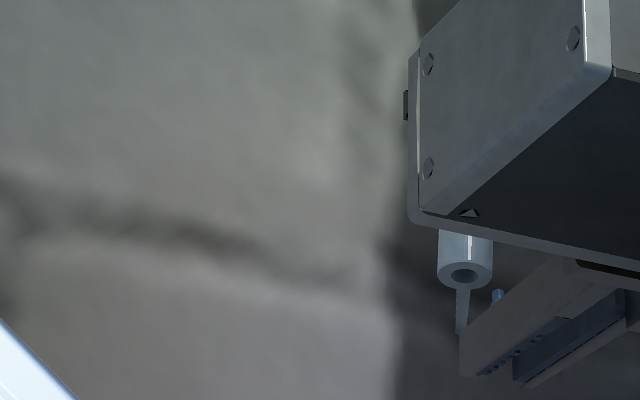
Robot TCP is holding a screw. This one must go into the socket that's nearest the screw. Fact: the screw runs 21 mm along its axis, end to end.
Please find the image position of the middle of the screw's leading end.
[497, 288]
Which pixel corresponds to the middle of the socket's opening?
[464, 276]
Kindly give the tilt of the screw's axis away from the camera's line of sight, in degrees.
50
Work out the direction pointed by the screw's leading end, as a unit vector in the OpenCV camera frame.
[-0.03, -0.74, 0.67]
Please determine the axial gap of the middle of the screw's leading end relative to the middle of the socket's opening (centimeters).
0.2
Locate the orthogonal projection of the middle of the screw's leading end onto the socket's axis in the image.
[464, 283]
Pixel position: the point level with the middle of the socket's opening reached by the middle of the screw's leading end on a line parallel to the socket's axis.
[497, 281]
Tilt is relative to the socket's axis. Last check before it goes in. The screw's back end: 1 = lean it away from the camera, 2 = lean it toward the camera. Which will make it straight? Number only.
1
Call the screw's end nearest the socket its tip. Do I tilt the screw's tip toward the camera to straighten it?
Yes.
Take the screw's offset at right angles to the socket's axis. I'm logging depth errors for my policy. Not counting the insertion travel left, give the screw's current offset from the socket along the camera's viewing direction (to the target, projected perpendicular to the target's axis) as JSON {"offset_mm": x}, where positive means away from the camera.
{"offset_mm": 2}
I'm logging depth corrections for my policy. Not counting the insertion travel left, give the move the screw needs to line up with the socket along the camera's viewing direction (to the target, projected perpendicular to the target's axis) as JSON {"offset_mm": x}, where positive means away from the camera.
{"offset_mm": -2}
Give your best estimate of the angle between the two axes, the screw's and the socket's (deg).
11
